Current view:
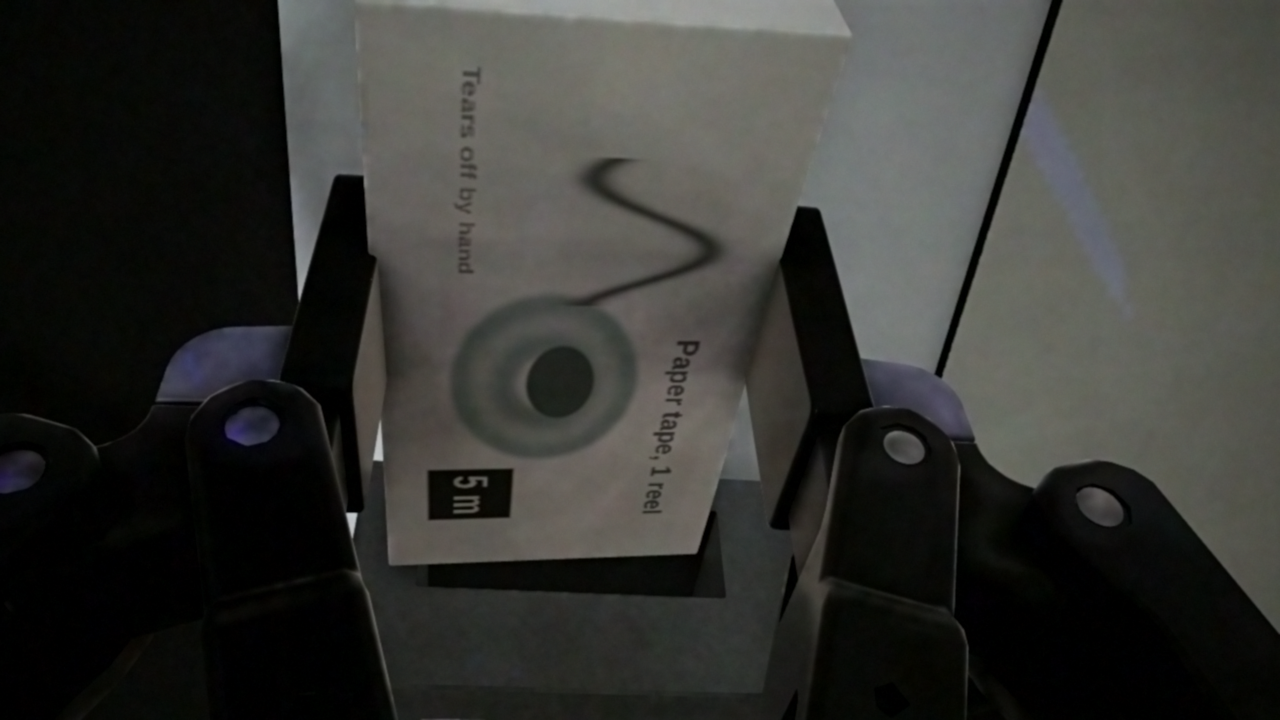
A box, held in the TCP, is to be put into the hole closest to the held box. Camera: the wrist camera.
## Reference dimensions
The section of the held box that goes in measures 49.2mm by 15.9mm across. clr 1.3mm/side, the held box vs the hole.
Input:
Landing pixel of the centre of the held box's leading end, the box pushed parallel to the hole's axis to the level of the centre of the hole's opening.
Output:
(540, 553)
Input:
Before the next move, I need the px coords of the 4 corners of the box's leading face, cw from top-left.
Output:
(391, 485), (682, 477), (698, 554), (389, 567)
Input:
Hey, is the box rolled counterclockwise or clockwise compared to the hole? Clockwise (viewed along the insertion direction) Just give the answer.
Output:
Counterclockwise
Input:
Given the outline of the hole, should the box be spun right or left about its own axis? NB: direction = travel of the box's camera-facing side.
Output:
Left
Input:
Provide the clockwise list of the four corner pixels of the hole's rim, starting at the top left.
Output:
(426, 496), (716, 510), (727, 598), (415, 586)
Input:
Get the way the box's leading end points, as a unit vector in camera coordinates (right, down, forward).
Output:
[-0.14, 0.70, 0.70]
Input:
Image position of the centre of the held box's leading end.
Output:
(544, 520)
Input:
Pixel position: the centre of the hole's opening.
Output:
(574, 546)
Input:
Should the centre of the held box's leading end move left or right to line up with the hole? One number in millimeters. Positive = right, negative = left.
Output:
6
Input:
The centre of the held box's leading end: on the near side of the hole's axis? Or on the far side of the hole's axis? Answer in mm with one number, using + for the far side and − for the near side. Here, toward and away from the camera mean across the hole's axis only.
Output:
-2
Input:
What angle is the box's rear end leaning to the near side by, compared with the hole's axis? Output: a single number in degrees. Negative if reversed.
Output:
1
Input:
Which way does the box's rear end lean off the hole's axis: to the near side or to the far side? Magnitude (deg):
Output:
1 degree to the near side
